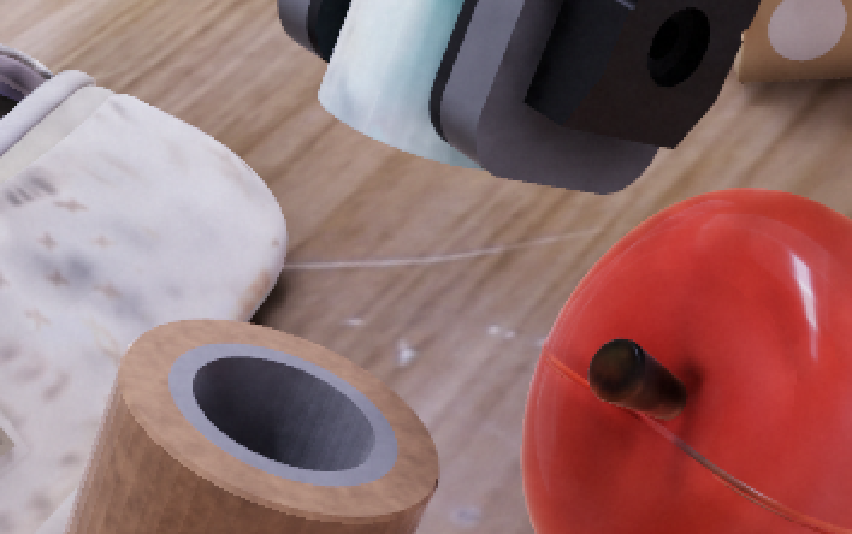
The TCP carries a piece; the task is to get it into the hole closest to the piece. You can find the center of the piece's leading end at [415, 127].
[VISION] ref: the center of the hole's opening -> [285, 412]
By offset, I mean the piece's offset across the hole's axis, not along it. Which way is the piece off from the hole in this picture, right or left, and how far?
Right, 1 mm

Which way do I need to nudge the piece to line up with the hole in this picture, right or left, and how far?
Left, 1 mm

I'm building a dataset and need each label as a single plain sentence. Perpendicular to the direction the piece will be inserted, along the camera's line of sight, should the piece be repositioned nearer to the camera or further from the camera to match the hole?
It should be repositioned further from the camera.

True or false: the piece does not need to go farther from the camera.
False

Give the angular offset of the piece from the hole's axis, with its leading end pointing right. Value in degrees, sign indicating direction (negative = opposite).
4

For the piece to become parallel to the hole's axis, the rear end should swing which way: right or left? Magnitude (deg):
4° right

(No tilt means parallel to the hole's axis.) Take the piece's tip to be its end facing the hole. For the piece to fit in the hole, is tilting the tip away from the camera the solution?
Yes

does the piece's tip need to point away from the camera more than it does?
yes
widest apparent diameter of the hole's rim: 195 px
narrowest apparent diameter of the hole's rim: 95 px
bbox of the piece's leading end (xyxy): [317, 87, 511, 170]
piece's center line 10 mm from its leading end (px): [451, 19]
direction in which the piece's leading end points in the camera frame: [-0.32, 0.83, 0.46]

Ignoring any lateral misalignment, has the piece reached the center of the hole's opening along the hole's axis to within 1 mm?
no
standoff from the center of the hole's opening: 33 mm
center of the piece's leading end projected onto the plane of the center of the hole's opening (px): [295, 420]
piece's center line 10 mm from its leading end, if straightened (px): [457, 24]
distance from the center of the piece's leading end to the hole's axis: 2 mm
